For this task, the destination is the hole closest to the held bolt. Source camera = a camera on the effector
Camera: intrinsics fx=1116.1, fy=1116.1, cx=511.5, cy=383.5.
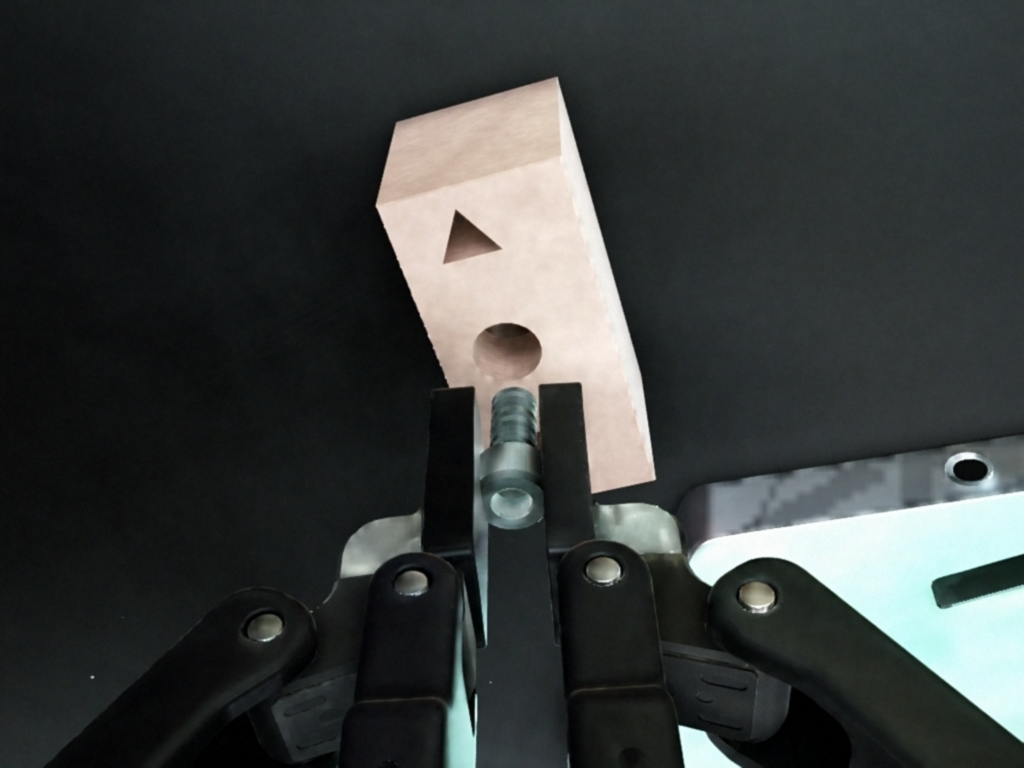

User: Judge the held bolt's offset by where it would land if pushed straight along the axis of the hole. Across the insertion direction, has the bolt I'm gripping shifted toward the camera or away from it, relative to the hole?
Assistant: It has shifted toward the camera.

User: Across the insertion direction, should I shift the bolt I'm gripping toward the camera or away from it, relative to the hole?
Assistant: I should shift it away from the camera.

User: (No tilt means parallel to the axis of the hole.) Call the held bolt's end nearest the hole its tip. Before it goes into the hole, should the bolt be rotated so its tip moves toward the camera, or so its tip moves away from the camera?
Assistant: It should be rotated so its tip moves away from the camera.

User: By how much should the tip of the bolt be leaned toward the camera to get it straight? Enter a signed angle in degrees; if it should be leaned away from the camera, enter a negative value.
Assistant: -2°

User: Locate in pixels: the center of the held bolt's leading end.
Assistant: [514, 404]

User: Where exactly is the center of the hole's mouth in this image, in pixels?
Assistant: [507, 352]

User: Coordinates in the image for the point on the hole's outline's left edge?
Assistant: [472, 351]

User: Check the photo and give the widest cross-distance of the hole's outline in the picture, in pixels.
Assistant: 70 px

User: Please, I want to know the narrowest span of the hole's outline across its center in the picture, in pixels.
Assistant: 58 px

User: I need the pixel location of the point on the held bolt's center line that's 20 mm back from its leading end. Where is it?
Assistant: [512, 482]

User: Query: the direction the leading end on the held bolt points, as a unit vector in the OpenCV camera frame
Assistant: [0.02, -0.61, 0.80]

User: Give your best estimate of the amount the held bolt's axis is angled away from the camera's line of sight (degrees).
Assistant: 38°

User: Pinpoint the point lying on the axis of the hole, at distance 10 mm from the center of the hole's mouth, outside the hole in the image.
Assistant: [506, 383]

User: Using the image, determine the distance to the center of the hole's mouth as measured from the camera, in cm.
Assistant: 21.0 cm

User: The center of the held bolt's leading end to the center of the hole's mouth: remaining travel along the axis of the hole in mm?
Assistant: 20.0 mm

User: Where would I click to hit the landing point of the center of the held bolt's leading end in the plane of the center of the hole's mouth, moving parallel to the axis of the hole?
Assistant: [515, 340]
